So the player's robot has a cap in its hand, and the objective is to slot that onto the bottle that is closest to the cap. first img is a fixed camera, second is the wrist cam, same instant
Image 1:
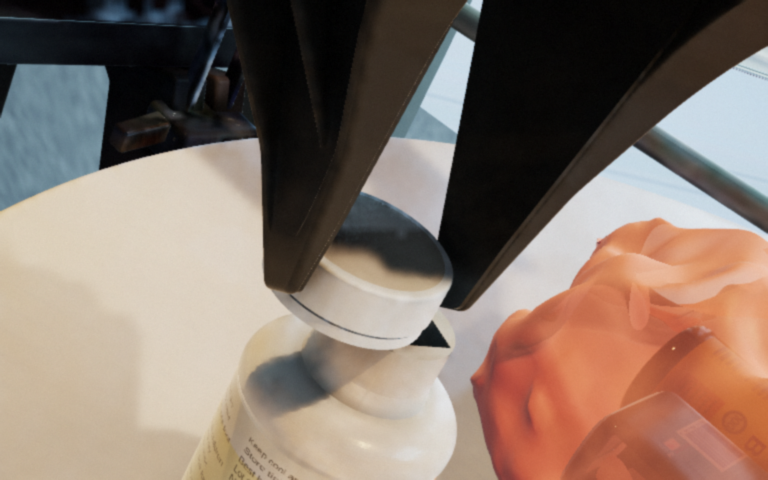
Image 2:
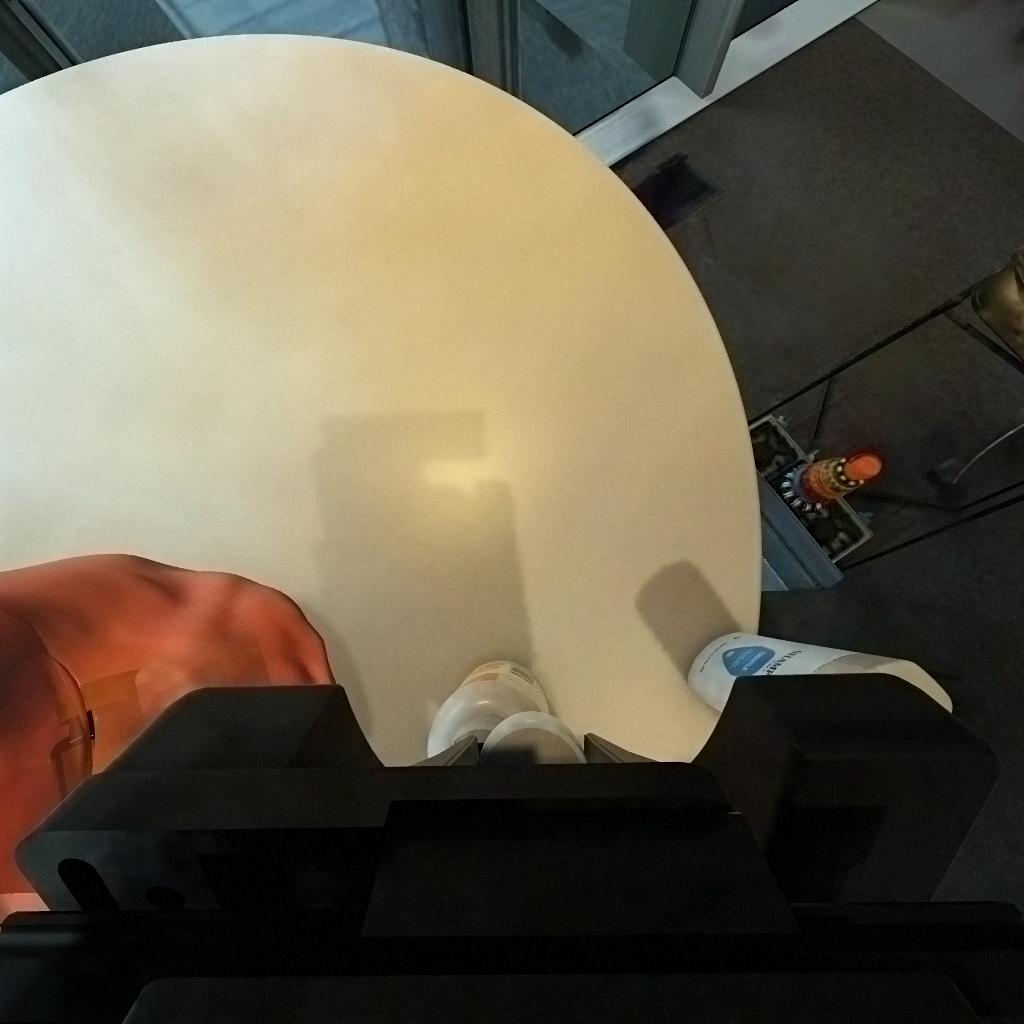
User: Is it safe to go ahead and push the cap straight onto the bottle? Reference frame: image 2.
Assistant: Not yet. Shift the cap 1.85 cm left and 0.93 cm farther from the camera. Then push it straight on.
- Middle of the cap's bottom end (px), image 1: [344, 290]
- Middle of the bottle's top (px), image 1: [396, 315]
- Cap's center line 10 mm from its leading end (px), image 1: [362, 254]
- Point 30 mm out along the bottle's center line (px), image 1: [453, 212]
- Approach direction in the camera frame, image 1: [-0.42, 0.79, 0.45]
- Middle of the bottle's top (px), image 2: [481, 772]
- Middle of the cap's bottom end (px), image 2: [532, 767]
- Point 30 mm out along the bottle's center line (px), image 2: [468, 813]
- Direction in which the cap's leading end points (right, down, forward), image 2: [0.05, 0.22, 0.97]
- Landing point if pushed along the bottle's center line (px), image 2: [532, 758]
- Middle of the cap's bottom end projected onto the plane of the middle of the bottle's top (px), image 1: [328, 319]
